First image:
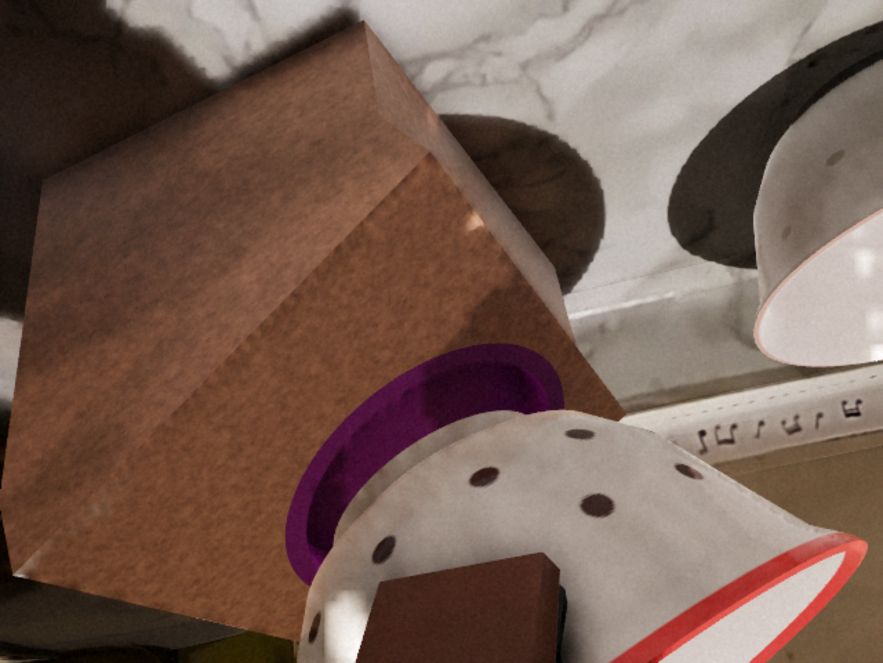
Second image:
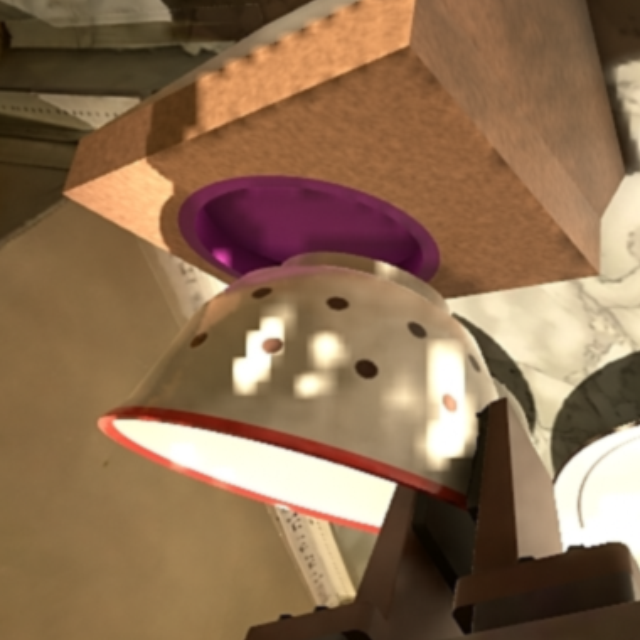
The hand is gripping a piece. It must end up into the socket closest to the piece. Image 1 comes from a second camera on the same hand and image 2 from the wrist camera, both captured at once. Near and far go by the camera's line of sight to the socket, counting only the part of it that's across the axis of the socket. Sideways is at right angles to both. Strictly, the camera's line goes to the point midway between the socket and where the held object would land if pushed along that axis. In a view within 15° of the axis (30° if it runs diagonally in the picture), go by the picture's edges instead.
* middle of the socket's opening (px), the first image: [437, 479]
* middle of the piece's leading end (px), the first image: [442, 496]
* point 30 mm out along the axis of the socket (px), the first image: [503, 561]
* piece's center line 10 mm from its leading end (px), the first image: [465, 532]
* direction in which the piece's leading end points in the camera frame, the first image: [-0.50, -0.63, 0.59]
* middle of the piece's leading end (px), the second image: [363, 298]
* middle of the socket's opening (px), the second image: [309, 249]
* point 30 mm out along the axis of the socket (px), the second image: [294, 333]
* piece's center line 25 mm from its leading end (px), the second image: [341, 374]
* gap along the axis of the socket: 20.2 mm
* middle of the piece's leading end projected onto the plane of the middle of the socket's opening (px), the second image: [371, 239]
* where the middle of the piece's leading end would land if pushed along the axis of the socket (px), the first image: [398, 440]
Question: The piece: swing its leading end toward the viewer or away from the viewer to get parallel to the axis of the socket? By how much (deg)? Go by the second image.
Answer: toward, 1°
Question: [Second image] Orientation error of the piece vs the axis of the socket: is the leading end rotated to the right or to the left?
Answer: right
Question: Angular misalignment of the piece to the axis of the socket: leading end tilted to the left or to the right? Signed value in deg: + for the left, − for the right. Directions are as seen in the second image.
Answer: -7
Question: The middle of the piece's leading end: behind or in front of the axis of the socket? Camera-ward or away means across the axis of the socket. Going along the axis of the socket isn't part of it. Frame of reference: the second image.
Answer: in front
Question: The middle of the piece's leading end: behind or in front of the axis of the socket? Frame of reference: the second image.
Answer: in front
